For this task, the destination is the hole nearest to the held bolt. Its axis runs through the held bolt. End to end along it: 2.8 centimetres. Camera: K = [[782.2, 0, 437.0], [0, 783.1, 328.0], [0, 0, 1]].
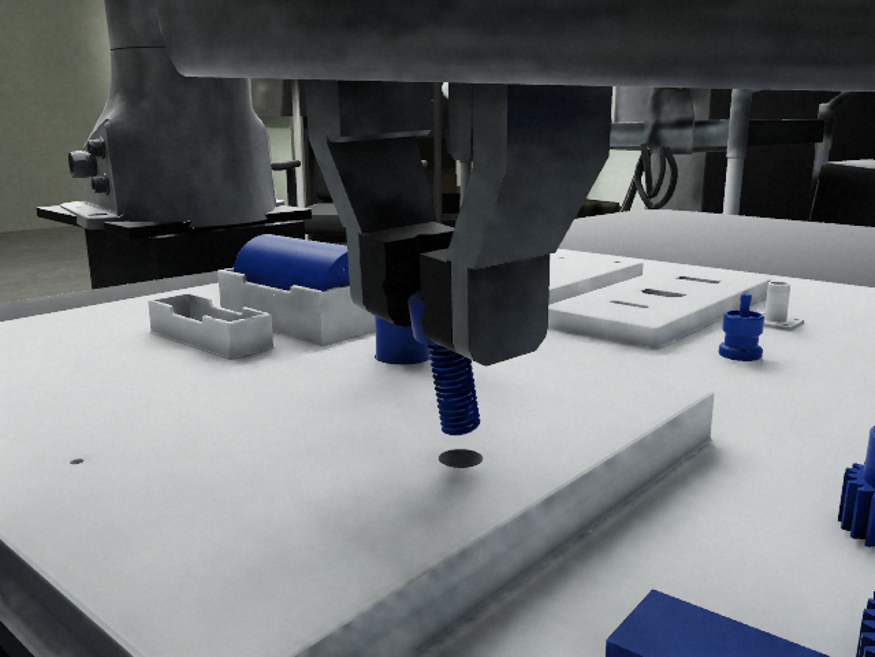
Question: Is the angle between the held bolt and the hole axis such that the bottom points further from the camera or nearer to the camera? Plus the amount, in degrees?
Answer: Further, 4°
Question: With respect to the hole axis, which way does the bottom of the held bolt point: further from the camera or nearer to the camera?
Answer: Further
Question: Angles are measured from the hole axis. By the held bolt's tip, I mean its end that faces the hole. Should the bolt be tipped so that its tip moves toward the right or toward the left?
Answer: Its tip should move toward the left.
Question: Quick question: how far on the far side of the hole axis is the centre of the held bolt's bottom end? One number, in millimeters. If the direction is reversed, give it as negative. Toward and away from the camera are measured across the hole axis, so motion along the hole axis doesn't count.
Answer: -1
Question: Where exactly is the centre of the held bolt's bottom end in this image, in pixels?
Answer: [461, 427]
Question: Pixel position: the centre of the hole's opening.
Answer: [460, 457]
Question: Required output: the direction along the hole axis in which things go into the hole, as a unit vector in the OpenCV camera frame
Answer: [0.00, 0.97, 0.26]
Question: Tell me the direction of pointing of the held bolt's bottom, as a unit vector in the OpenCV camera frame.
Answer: [0.15, 0.94, 0.32]
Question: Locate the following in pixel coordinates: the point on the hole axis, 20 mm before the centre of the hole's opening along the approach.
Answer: [461, 364]
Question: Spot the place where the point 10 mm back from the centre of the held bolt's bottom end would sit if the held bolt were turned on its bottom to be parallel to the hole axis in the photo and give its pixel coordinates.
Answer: [461, 380]
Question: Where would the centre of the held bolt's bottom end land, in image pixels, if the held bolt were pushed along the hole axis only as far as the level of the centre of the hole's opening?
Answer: [461, 458]
